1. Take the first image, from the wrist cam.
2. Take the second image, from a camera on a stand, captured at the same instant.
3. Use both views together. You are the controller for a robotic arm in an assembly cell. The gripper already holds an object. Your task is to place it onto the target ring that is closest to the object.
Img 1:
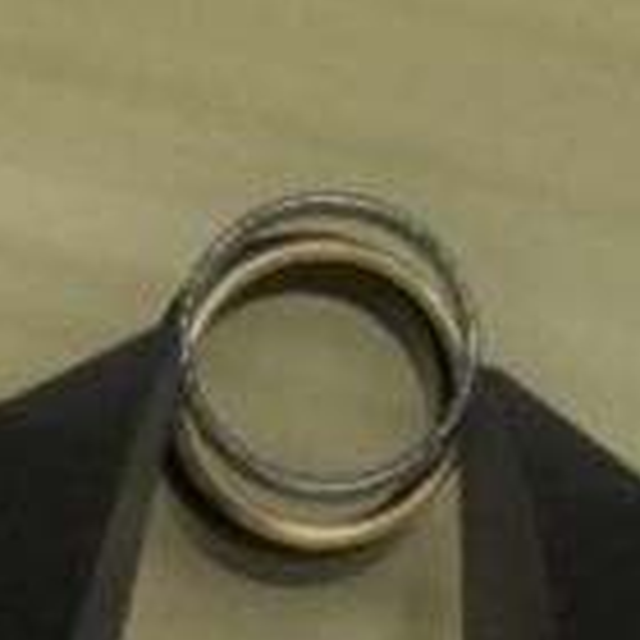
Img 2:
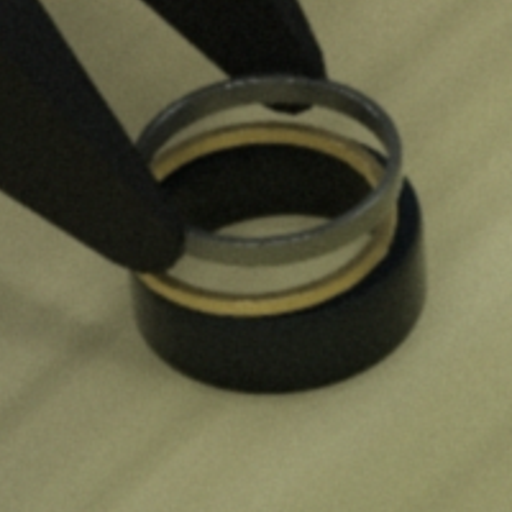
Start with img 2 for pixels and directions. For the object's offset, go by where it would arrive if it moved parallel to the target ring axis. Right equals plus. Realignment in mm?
-1.0 mm

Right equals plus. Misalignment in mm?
1.0 mm
